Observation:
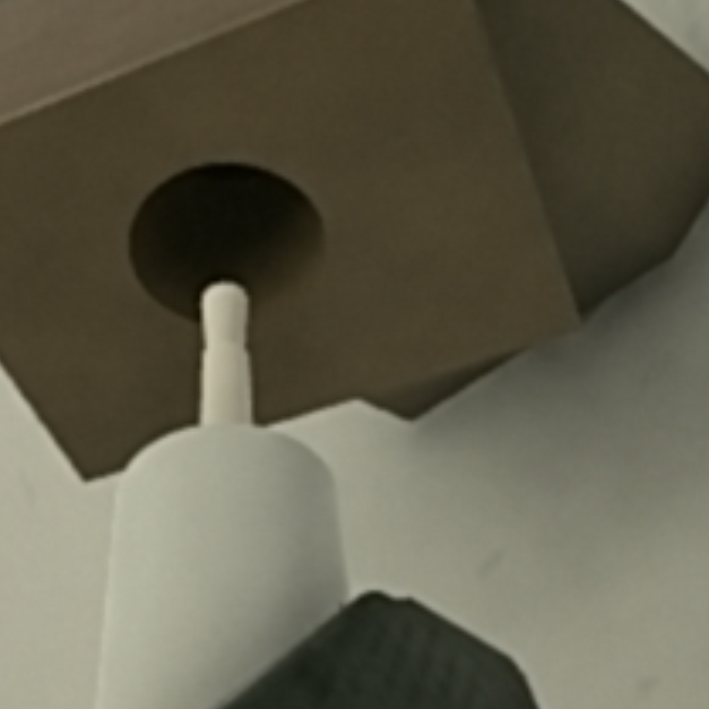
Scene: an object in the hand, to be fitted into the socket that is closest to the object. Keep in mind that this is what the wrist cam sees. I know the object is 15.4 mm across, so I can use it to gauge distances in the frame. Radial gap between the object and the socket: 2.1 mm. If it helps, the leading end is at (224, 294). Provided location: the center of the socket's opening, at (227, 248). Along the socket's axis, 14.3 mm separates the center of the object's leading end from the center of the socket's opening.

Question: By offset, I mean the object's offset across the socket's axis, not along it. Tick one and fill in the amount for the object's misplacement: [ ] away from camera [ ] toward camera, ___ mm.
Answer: Toward camera, 5.0 mm

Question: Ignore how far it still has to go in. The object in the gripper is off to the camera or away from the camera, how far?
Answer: To the camera, 5.0 mm.

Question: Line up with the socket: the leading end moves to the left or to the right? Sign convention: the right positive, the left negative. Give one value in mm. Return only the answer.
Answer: +0.1

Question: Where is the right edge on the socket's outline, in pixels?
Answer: (326, 249)

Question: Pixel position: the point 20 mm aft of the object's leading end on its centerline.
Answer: (227, 457)

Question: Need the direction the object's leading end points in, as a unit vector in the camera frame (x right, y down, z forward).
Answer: [0.01, -0.57, 0.82]

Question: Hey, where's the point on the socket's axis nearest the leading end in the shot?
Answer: (225, 339)

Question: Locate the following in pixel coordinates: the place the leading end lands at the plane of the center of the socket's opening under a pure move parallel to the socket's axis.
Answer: (226, 205)

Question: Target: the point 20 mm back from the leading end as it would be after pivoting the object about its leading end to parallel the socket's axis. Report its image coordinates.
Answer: (222, 459)
